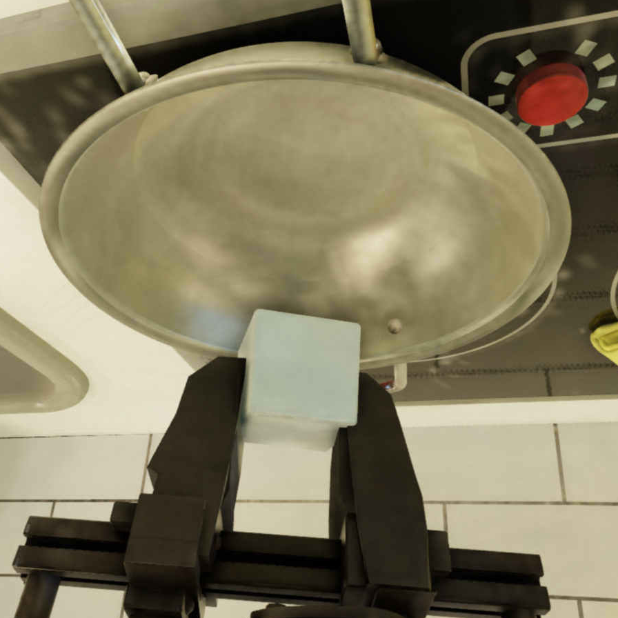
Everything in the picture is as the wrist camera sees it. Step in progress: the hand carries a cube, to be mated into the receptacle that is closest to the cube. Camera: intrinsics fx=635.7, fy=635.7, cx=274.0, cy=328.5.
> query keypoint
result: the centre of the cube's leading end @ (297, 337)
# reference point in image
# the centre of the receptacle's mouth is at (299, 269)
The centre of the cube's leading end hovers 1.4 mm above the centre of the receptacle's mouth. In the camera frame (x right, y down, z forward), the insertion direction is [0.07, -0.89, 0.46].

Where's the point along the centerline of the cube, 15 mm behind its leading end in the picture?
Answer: (293, 397)

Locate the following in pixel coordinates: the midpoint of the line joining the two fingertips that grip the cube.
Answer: (291, 387)

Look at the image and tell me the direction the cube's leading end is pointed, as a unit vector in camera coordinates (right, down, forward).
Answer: [0.07, -0.90, 0.43]

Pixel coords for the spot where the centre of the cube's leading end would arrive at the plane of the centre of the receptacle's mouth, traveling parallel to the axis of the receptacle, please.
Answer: (297, 331)

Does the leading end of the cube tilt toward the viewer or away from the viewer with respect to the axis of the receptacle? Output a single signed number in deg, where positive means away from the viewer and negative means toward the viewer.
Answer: -2

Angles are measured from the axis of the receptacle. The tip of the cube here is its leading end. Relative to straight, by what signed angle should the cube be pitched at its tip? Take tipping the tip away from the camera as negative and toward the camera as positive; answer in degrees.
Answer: -2°

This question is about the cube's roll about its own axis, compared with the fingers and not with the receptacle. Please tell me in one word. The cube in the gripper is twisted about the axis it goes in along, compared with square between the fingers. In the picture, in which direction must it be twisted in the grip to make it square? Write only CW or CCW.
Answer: CCW

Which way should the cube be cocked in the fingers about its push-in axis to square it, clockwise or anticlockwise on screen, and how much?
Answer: anticlockwise, 12°

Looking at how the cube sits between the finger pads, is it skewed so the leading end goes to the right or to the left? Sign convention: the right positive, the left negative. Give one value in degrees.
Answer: 0

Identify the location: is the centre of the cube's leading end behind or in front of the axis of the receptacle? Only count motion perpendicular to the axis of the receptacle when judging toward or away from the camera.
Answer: Behind

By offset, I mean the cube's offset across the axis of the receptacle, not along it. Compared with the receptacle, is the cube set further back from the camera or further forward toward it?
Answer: Further back

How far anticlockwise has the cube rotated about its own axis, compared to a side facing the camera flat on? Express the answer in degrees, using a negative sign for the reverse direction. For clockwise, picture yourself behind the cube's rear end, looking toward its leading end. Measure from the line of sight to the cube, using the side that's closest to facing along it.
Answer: -12
